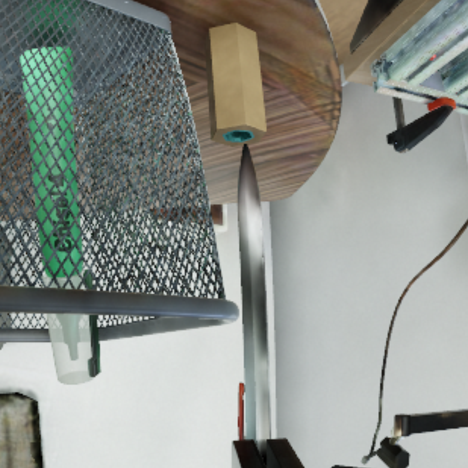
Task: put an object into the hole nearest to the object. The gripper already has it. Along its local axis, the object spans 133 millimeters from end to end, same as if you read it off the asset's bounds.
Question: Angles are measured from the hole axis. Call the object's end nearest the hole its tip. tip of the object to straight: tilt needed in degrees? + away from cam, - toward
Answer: -6°
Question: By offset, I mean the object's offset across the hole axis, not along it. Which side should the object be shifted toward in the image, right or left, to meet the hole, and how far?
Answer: Left, 2.2 mm
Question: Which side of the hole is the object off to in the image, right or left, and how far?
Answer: Right, 2.2 mm
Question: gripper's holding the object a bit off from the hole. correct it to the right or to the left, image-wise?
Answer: to the left
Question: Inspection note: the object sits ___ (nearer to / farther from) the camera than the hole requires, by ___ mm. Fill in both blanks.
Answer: Farther from, 3.0 mm
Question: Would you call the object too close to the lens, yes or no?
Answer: No
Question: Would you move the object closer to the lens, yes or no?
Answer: Yes
